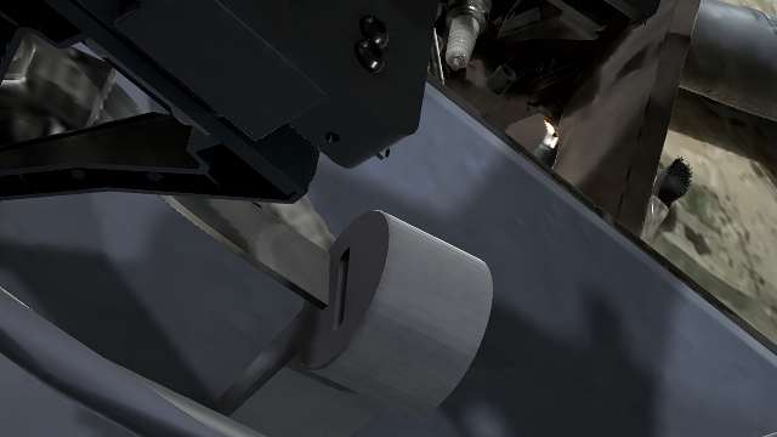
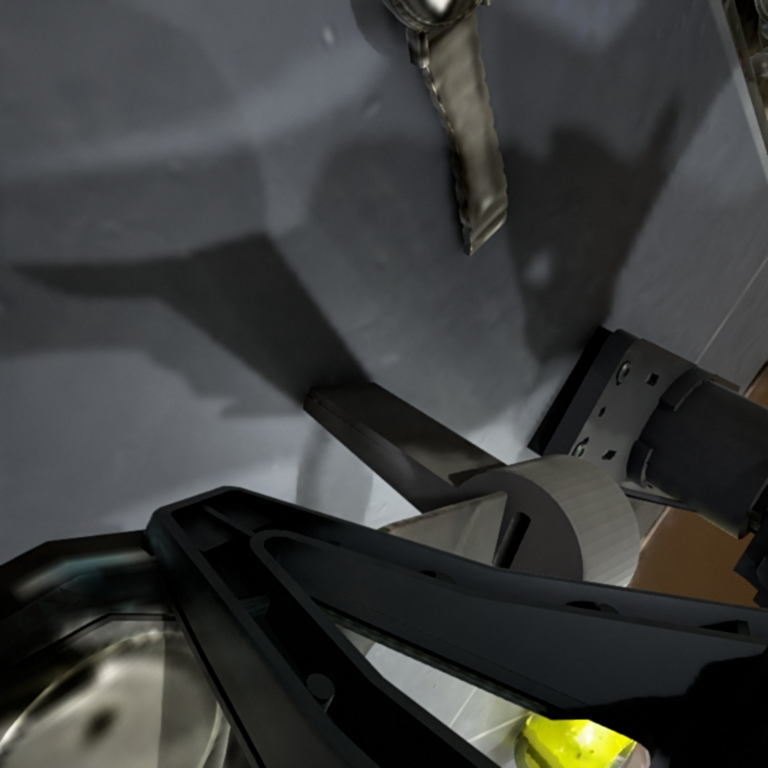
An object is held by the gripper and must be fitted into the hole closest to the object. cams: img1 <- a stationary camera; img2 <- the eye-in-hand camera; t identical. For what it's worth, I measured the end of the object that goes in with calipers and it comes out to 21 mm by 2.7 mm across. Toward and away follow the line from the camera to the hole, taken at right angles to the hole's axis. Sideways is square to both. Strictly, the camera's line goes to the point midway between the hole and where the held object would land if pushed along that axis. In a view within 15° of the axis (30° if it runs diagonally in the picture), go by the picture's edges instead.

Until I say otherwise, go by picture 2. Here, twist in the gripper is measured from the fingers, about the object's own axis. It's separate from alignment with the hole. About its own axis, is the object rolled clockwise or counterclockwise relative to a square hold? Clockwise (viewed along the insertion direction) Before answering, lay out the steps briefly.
Across its leading end, its midline runs from (486, 577) to (504, 491)
Square in the fingers, that would run from (476, 570) to (514, 497)
So it's rolled about 15° counterclockwise
=> counterclockwise
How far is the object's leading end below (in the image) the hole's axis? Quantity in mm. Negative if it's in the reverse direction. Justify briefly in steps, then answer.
Leading end at (495, 534), hole at (505, 555)
Gap along the axis ≈ 1.5 mm
Pushed straight in, it lands at (499, 533)
Its miss has a component of 22.5 px up in the image
Scale that way ≈ 4.63 px/mm
Offset = 22.5 / 4.63 = 4.9 mm
=> -4.9
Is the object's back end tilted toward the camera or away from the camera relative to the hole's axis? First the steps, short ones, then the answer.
Leading end at (495, 534)
50 mm back along its center line: (344, 596)
If it were straight, that would be at (329, 595)
The difference has a component of 12.9 px toward the camera
At about 3.83 px/mm, that's 12.9 / 3.83 = 3.4 mm
Its back end leans asin(3.4 / 50) = 4° that way, so its leading end points away from the camera
=> toward
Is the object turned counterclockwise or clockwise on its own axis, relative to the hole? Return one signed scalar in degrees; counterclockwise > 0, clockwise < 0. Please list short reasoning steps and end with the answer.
Across its leading end, its midline runs from (486, 577) to (504, 491)
Matched to the hole, that would run from (478, 571) to (513, 496)
So it's rolled about 13° counterclockwise
=> +13
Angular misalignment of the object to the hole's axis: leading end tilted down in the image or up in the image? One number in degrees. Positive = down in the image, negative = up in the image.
-1
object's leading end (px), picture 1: (328, 282)
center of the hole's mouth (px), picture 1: (341, 288)
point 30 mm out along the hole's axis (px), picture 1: (222, 232)
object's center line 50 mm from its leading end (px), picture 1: (136, 173)
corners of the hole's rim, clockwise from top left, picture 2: (516, 507), (532, 518), (494, 600), (480, 588)
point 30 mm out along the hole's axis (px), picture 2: (418, 590)
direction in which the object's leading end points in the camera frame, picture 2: [0.63, -0.04, 0.78]
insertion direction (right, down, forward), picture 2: [0.68, -0.05, 0.73]
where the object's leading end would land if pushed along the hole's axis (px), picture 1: (334, 285)
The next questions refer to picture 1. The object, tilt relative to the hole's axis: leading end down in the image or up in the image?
down
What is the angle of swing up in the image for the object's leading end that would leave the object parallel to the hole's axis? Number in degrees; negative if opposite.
+4
